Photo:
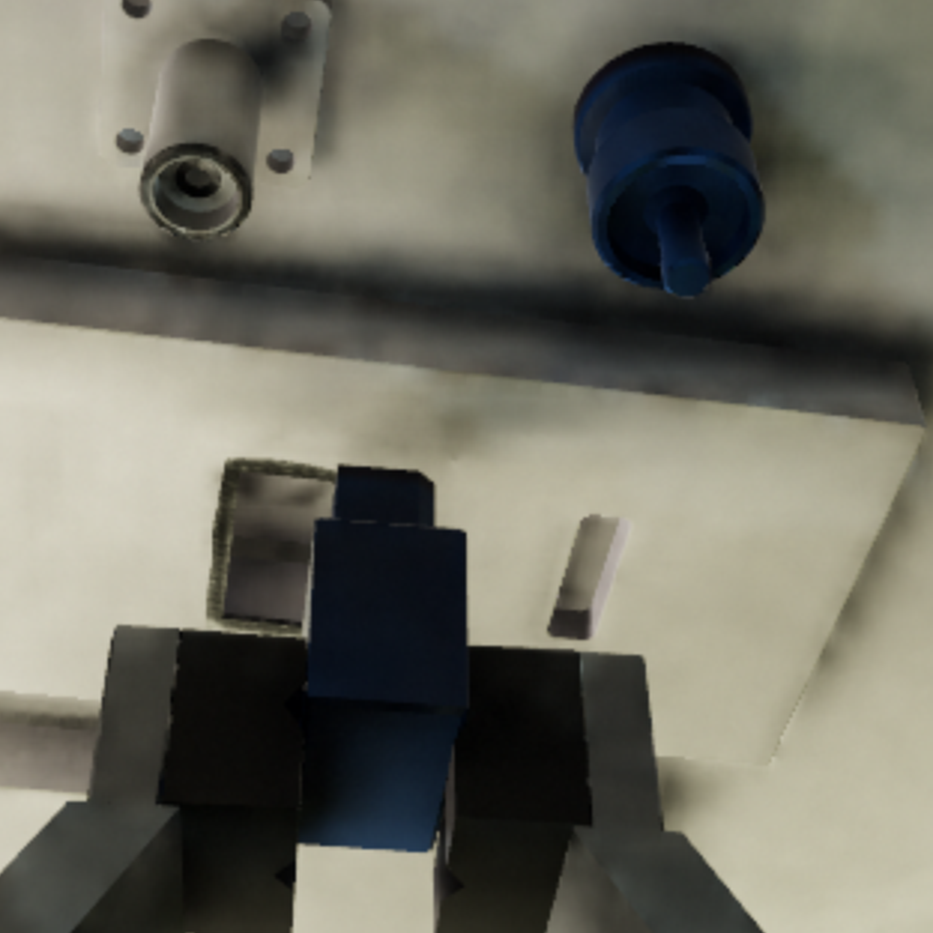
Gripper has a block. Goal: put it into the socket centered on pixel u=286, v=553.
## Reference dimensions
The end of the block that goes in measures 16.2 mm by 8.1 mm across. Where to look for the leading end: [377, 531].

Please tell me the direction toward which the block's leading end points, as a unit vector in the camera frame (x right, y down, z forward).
[0.02, -0.78, 0.62]

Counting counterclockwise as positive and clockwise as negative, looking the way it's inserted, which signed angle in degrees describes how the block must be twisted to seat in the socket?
-2°

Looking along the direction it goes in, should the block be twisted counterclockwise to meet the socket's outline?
No.

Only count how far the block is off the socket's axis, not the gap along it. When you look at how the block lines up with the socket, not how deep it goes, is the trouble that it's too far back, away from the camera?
No

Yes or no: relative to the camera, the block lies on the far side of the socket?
No

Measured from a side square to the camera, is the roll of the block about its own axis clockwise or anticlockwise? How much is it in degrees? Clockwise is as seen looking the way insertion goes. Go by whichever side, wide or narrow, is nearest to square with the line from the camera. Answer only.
clockwise, 5°

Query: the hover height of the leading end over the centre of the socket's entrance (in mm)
12.3 mm

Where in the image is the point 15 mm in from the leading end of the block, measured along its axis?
[373, 678]

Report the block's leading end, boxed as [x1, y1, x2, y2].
[322, 464, 437, 592]

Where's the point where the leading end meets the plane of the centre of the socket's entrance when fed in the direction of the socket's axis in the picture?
[379, 433]

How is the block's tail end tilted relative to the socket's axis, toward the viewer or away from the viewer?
away

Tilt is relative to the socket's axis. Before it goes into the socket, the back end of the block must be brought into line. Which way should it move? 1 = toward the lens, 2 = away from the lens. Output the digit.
1

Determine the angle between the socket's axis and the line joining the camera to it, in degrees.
46°
